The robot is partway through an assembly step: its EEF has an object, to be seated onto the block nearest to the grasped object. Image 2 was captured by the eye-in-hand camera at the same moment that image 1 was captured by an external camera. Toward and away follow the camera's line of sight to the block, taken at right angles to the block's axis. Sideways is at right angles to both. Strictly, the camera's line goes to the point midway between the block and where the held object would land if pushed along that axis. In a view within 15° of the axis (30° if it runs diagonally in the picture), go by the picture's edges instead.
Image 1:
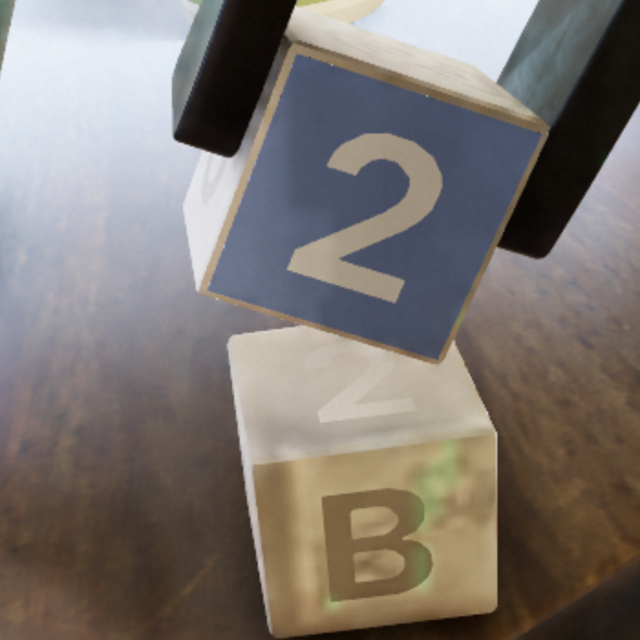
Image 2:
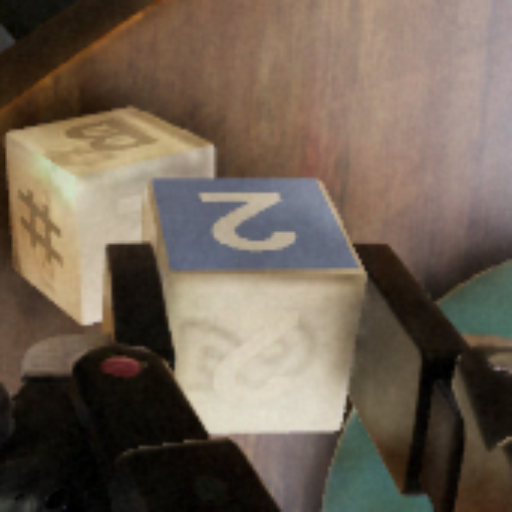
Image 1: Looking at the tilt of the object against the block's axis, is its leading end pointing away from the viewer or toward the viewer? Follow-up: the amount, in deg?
11 degrees toward
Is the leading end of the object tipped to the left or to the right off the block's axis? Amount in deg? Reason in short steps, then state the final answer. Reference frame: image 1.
Leading end at (301, 284)
20 mm back along its center line: (363, 131)
If it were straight, that would be at (287, 133)
The difference has a component of 76.4 px to the right
At about 8.87 px/mm, that's 76.4 / 8.87 = 8.6 mm
Its rear end leans asin(8.6 / 20) = 25° that way, so its leading end points to the left
Answer: 25 degrees left
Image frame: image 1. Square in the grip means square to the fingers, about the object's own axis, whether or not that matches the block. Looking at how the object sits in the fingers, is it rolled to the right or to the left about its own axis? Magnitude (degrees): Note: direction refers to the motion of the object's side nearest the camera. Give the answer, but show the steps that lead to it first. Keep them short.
Across its leading end, its midline runs from (185, 249) to (414, 318)
Square in the fingers, that would run from (185, 248) to (414, 319)
So it's rolled about 0°
Answer: 0 degrees
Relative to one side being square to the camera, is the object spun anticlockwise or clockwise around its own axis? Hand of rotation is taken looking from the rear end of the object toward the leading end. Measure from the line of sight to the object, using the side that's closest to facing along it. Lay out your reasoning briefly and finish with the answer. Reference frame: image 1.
Across its leading end, its midline runs from (185, 249) to (414, 318)
Square to the camera, that would run from (188, 239) to (417, 330)
So it's rolled about 15° anticlockwise
Answer: Anticlockwise
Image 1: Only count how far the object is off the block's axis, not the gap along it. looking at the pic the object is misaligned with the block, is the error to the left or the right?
to the left
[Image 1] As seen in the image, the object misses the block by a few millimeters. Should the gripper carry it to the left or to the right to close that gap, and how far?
To the right, 5.2 mm
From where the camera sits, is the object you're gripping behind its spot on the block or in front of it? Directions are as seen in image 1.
In front
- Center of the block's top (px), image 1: (351, 378)
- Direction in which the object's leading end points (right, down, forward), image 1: [-0.31, 0.88, 0.35]
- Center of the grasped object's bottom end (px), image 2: (225, 252)
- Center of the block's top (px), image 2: (150, 235)
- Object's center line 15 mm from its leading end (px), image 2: (240, 302)
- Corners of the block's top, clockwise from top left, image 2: (74, 175), (217, 142), (216, 288), (82, 329)
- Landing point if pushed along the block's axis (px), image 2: (174, 222)
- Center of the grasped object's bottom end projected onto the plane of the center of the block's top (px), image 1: (310, 389)
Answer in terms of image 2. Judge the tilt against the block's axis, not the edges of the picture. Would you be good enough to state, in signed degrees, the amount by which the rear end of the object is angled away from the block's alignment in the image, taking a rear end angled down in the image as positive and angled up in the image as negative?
+22°
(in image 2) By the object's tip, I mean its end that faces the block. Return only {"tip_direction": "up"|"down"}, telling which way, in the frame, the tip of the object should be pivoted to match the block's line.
{"tip_direction": "down"}
